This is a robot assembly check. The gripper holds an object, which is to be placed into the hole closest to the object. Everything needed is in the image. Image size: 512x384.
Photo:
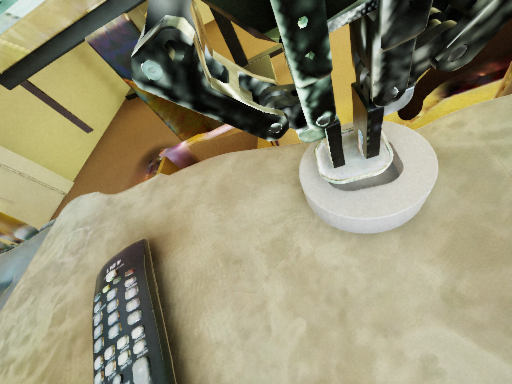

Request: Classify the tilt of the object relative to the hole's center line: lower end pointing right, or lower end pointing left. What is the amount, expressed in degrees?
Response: right, 2°
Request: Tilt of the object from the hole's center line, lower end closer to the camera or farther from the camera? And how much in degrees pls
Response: farther, 5°
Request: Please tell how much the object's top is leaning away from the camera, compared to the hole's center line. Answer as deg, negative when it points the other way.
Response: -5
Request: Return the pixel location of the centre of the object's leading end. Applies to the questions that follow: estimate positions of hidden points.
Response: (350, 155)
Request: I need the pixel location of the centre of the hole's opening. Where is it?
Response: (359, 162)
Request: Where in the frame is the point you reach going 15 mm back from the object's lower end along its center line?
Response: (349, 140)
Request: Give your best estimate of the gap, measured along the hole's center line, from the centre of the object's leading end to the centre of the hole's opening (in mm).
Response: 8.9 mm
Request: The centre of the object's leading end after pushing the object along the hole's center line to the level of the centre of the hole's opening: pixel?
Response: (350, 164)
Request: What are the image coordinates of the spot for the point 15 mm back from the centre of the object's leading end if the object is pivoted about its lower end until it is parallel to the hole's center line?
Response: (350, 137)
